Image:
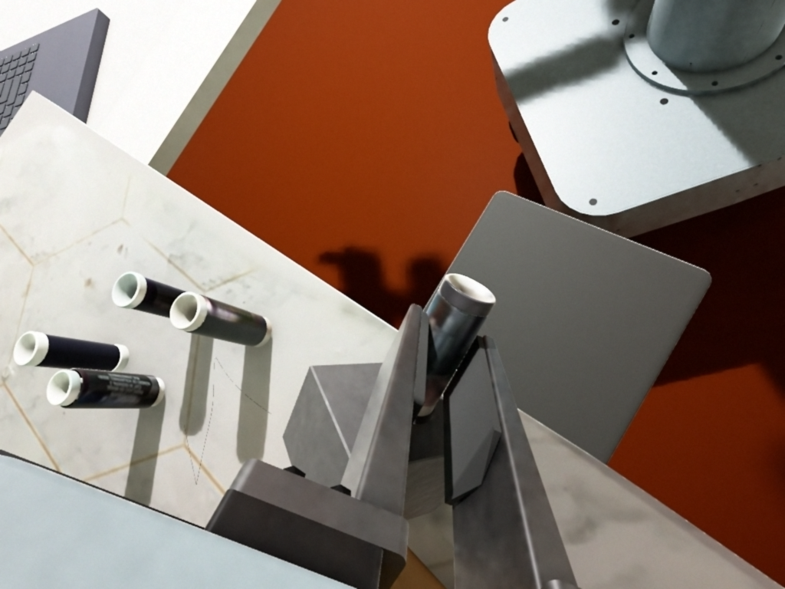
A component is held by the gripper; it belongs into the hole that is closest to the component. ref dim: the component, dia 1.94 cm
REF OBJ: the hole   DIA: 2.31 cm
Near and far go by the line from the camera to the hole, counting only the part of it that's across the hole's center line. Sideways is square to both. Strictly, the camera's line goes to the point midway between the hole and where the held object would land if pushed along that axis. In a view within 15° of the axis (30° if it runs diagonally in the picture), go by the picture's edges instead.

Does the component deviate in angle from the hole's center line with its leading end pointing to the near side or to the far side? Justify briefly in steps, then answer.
Leading end at (410, 398)
50 mm back along its center line: (468, 291)
If it were straight, that would be at (468, 295)
The difference has a component of 3.2 px to the far side
At about 1.11 px/mm, that's 3.2 / 1.11 = 2.9 mm
Its tail end leans asin(2.9 / 50) = 3° that way, so its leading end points to the near side
Answer: Near side
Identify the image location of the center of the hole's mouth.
(407, 400)
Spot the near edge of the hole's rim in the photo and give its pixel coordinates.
(398, 418)
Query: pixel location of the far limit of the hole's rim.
(416, 385)
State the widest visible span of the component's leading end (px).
50 px
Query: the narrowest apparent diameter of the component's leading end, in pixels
29 px
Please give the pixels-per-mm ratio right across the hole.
2.6
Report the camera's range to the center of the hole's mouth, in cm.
17.0 cm
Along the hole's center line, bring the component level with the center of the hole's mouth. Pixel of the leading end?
(408, 401)
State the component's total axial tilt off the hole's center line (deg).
3°
